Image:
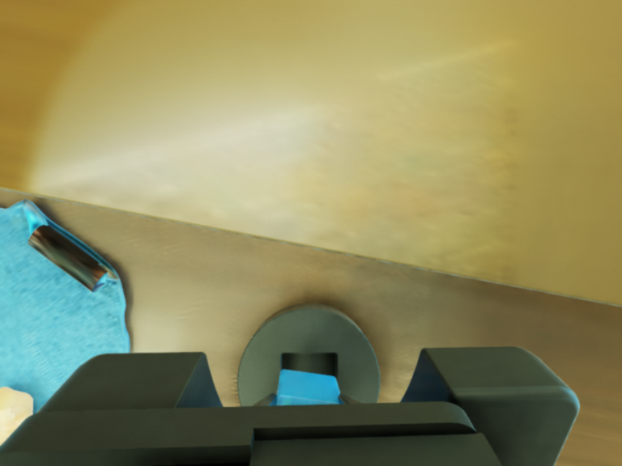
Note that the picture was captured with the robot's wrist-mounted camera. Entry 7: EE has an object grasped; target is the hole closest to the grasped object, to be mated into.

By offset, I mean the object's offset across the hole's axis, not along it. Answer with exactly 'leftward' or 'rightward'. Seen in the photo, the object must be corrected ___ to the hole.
rightward
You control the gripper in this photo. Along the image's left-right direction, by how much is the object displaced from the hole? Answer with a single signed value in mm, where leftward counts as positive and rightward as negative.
+3 mm
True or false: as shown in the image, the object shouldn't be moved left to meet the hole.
True
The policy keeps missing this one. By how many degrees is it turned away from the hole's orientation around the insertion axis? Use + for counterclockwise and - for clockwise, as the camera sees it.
-9°
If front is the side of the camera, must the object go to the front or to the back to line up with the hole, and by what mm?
To the front, 2 mm.
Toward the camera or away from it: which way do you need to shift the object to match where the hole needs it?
Toward
